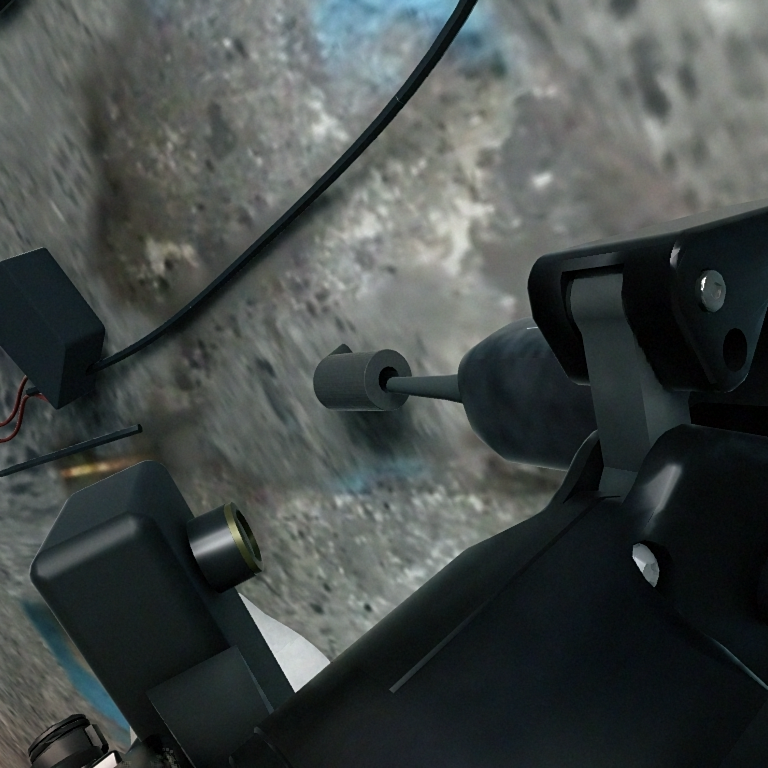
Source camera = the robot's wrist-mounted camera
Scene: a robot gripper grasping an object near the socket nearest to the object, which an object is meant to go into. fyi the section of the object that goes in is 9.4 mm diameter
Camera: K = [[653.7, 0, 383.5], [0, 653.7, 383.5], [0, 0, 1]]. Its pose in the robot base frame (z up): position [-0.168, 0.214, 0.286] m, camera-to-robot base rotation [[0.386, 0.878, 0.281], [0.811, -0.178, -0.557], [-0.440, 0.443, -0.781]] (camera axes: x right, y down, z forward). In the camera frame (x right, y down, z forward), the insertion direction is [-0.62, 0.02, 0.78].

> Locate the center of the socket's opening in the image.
(389, 380)
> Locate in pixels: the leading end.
(392, 385)
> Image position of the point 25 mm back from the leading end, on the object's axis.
(424, 386)
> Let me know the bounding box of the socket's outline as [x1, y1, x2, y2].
[378, 366, 399, 393]
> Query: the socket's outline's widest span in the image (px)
27
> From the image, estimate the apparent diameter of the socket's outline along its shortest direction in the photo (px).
21
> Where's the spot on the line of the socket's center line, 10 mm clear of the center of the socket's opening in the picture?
(402, 379)
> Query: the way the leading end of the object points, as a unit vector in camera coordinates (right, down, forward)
[-0.56, -0.02, 0.83]
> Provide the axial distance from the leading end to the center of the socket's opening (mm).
6.6
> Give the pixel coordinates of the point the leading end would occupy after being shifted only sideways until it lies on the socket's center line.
(397, 379)
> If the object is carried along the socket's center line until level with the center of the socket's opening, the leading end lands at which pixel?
(384, 385)
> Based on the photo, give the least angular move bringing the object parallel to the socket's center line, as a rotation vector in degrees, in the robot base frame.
[-5, 0, 0]
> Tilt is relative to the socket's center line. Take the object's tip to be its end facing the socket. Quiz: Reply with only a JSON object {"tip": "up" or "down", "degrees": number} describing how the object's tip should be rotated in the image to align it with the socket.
{"tip": "down", "degrees": 3}
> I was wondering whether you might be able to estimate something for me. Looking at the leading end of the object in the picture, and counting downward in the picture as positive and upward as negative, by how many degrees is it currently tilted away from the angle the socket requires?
-3°
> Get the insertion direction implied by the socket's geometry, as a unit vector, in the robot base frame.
[0.00, -0.95, -0.32]
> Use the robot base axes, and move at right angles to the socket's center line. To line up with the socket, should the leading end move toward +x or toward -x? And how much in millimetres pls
0.9 mm -x
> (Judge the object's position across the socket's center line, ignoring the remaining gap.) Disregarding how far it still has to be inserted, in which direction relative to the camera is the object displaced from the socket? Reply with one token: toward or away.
toward
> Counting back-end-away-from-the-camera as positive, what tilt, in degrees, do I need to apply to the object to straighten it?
4 degrees
